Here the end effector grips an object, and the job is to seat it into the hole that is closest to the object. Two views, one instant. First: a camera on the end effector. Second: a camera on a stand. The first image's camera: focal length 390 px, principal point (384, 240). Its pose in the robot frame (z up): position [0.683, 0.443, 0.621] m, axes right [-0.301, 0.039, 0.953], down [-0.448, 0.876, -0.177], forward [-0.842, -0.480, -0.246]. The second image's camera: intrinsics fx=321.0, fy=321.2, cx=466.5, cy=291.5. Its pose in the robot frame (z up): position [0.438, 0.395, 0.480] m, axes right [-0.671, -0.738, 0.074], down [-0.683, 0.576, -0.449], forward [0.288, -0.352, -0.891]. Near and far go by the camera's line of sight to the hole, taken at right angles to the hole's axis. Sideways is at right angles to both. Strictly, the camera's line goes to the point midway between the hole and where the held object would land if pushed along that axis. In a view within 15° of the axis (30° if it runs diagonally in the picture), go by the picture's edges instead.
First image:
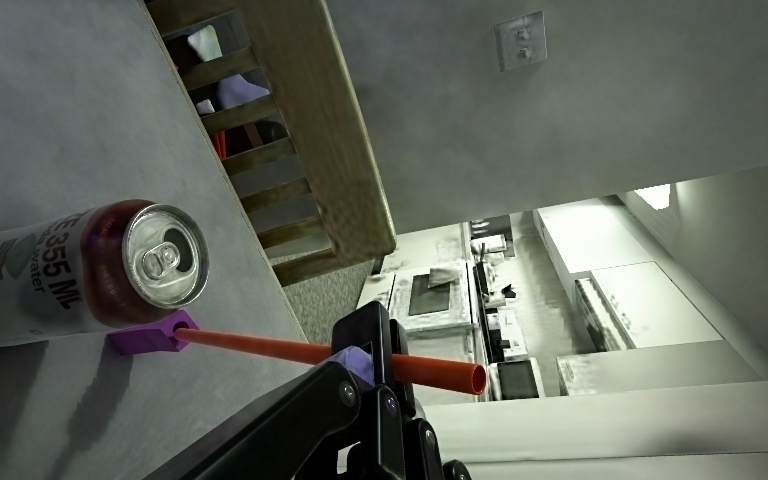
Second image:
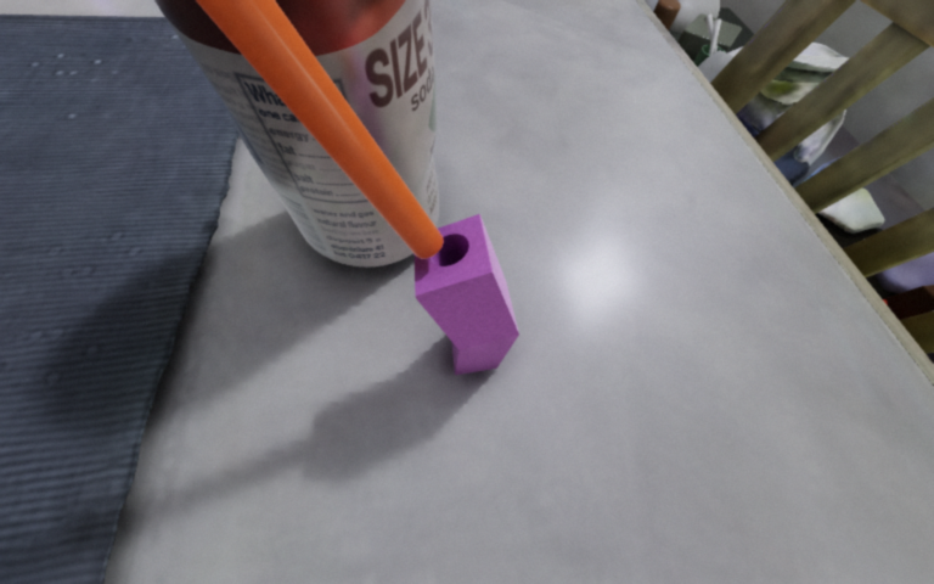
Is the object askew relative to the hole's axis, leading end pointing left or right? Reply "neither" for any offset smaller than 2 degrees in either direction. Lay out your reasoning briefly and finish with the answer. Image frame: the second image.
Leading end at (429, 246)
30 mm back along its center line: (344, 137)
If it were straight, that would be at (358, 131)
The difference has a component of 15.5 px left
At about 5.79 px/mm, that's 15.5 / 5.79 = 2.7 mm
Its tail end leans asin(2.7 / 30) = 5° that way, so its leading end points right
So: Right

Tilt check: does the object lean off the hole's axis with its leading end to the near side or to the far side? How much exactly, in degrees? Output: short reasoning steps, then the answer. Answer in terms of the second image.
Leading end at (429, 246)
30 mm back along its center line: (344, 137)
If it were straight, that would be at (358, 131)
The difference has a component of 3.4 px to the far side
At about 2.33 px/mm, that's 3.4 / 2.33 = 1.5 mm
Its tail end leans asin(1.5 / 30) = 3° that way, so its leading end points to the near side
So: 3 degrees to the near side

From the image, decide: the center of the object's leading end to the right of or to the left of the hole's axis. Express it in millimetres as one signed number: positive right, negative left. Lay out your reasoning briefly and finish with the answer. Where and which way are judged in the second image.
Leading end at (429, 246), hole at (449, 249)
Gap along the axis ≈ 4.0 mm
Pushed straight in, it lands at (435, 256)
Its miss has a component of 14.9 px left
Scale that way ≈ 3.95 px/mm
Offset = 14.9 / 3.95 = 3.8 mm
So: -3.8

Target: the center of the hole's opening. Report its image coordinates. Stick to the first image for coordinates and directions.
(181, 329)

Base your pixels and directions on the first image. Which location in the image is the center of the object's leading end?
(180, 334)

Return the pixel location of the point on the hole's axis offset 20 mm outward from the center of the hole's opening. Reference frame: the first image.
(194, 328)

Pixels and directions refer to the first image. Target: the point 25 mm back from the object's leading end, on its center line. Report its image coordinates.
(194, 336)

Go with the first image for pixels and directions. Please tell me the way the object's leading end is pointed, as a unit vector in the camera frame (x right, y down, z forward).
[-0.71, 0.11, 0.69]

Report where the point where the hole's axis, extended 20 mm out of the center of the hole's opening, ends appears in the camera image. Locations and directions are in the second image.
(414, 186)

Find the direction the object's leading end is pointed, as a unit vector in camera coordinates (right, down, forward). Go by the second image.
[0.41, 0.53, 0.75]

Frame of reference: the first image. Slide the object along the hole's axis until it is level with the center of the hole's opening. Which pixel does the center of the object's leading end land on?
(177, 334)
